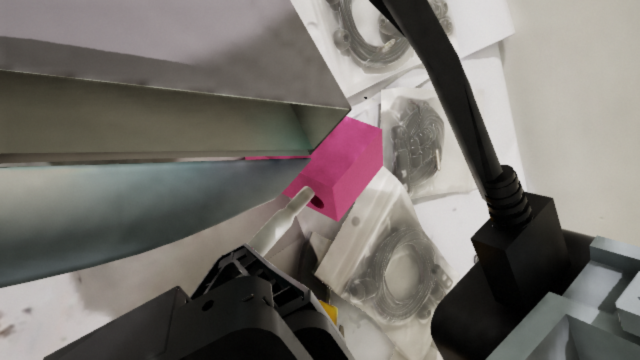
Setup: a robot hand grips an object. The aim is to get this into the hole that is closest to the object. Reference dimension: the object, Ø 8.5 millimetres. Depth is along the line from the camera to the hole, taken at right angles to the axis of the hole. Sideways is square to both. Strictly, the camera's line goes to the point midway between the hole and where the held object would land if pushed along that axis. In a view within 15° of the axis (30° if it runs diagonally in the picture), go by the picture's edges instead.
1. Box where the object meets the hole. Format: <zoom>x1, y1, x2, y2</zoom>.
<zoom>260, 140, 360, 240</zoom>
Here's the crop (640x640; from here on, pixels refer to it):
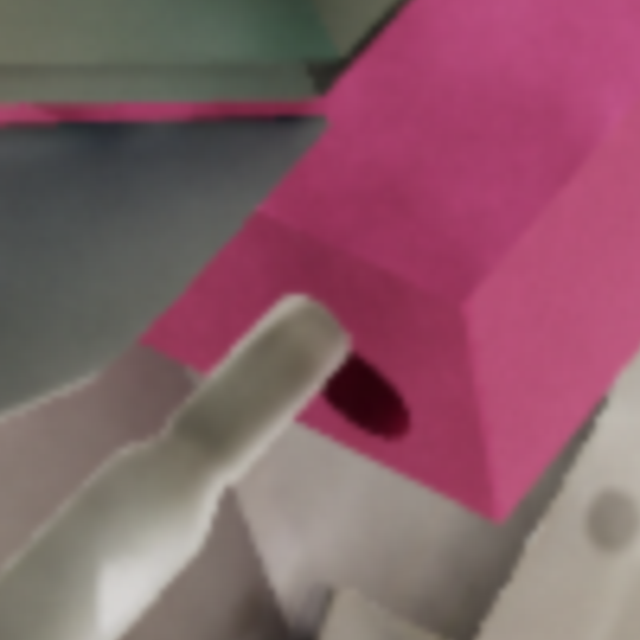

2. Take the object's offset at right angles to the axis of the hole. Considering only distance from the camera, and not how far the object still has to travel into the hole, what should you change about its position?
Move it farther from the camera

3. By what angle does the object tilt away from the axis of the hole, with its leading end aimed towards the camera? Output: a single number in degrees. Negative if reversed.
-1

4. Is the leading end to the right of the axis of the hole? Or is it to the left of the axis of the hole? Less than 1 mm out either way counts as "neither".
left

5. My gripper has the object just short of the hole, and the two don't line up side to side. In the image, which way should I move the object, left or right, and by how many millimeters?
Right, 5.4 mm

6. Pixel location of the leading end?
x=317, y=324

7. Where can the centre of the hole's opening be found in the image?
x=358, y=392

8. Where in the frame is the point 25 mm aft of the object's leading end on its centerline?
x=91, y=571

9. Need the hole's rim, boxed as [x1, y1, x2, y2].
[306, 345, 410, 438]

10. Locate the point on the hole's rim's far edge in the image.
x=339, y=413

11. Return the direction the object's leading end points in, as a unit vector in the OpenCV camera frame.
[0.58, -0.64, 0.50]

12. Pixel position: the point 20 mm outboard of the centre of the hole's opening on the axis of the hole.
x=192, y=586

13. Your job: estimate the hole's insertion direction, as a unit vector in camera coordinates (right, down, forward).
[0.58, -0.66, 0.48]

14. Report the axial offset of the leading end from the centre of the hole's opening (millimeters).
2.6 mm

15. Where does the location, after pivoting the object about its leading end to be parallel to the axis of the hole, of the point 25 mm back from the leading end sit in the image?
x=94, y=577

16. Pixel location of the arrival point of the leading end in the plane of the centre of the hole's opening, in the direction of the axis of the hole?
x=339, y=299

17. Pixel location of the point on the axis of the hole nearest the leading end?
x=337, y=416
